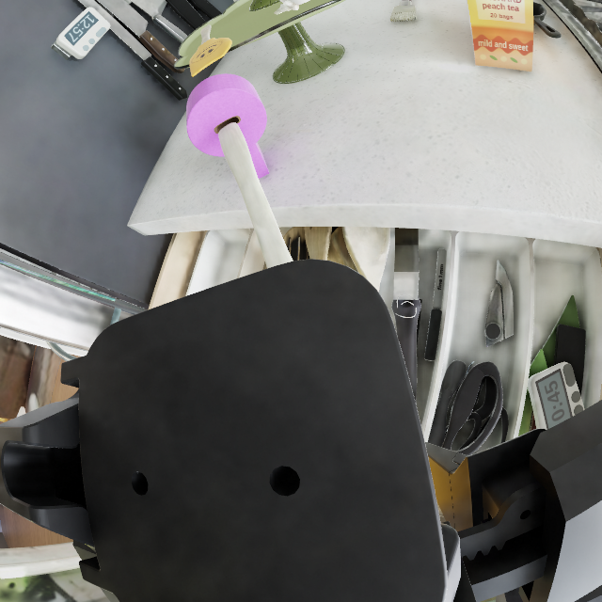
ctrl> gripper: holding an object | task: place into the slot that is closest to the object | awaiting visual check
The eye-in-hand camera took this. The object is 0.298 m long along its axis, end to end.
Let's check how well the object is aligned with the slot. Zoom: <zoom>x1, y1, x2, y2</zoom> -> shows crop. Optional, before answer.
<zoom>160, 80, 260, 180</zoom>
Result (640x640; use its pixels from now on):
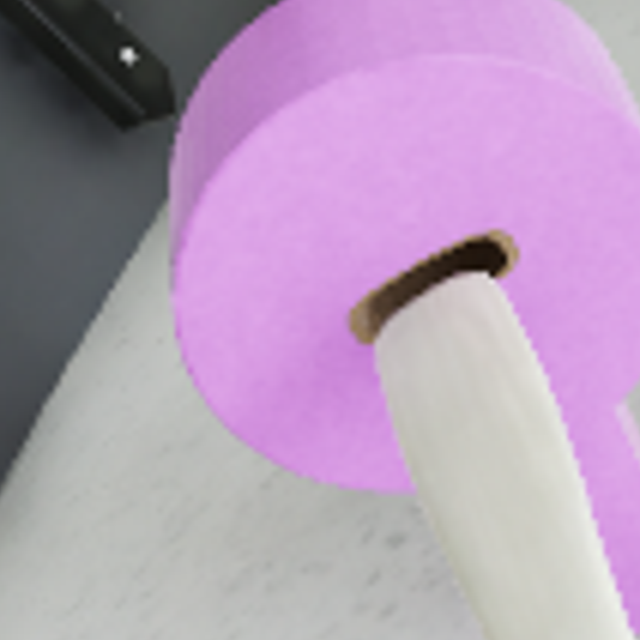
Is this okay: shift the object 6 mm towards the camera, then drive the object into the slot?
No. That move goes the wrong way. Tilt the object's back end 3 deg left and 5 deg towards the camera, pivoting on its leading end. Shift the object 6 mm away from the camera. Then push it straight in.
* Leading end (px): (430, 301)
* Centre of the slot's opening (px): (432, 287)
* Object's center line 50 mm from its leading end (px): (510, 520)
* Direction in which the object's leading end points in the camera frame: [-0.34, -0.87, 0.35]
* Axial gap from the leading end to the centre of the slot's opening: 15 mm
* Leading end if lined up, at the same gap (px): (444, 337)
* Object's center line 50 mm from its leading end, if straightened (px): (479, 501)
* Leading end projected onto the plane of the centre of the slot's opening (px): (419, 252)
